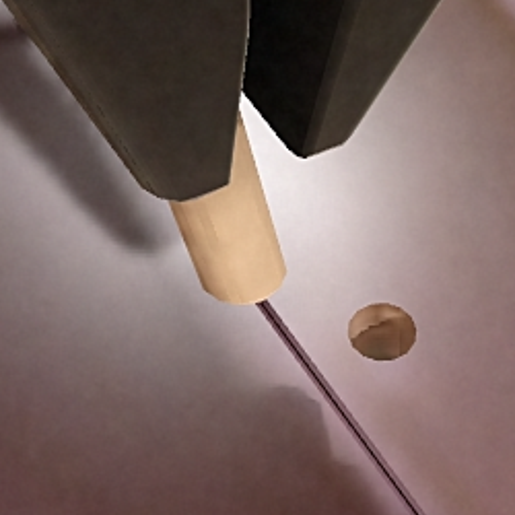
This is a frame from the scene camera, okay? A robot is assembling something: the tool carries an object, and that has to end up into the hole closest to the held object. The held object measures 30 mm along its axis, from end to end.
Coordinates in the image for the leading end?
[246, 280]
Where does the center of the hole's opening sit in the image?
[382, 332]
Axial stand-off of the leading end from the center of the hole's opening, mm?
9.6 mm
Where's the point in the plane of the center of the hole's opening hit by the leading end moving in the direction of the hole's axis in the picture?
[260, 340]
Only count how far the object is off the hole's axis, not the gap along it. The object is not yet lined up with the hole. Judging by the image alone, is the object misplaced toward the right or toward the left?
Toward the left
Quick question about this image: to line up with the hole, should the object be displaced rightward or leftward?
It should be displaced rightward.
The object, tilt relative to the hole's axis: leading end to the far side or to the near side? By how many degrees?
14 deg to the near side
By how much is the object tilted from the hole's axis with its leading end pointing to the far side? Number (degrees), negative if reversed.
-14
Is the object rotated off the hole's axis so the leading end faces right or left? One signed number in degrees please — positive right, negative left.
5
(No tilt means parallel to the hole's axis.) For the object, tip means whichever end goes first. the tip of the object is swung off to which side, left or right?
right
